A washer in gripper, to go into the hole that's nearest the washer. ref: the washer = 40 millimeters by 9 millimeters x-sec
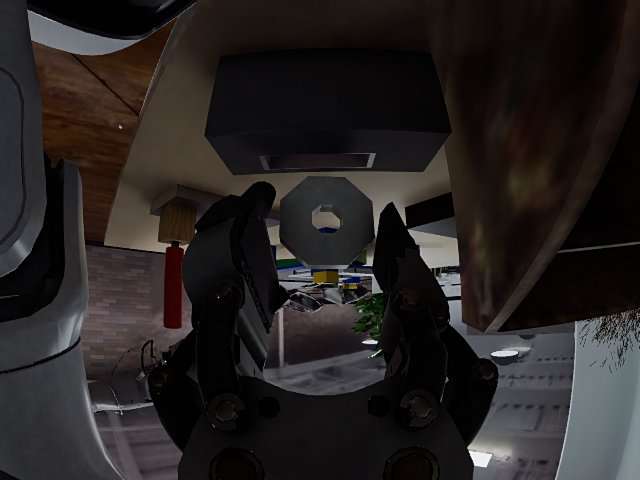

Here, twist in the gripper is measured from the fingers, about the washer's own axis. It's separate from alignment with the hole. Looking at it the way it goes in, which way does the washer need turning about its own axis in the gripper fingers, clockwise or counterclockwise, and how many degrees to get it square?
6° counterclockwise
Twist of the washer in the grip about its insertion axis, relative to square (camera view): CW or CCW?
CW
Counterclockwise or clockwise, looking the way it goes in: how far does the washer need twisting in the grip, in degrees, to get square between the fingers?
counterclockwise, 6 degrees
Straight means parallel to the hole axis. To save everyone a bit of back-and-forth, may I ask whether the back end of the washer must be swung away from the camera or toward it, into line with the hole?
Away
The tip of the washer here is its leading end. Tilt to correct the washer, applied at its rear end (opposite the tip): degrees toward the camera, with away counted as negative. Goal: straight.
-5°
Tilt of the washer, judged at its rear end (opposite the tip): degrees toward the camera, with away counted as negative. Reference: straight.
5°
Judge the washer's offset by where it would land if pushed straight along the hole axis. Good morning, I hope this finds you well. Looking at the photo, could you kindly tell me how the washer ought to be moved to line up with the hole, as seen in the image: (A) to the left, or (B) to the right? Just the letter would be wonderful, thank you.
A
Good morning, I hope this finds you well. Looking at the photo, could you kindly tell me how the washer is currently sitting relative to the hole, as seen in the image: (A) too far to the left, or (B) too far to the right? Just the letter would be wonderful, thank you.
B
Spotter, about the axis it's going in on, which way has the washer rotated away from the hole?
Clockwise
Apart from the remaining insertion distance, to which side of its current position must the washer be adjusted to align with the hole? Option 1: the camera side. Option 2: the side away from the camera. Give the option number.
1
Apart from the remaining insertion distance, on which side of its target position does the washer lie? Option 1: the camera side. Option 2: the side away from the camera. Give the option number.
2
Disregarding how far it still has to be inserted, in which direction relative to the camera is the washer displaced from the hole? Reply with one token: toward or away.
away
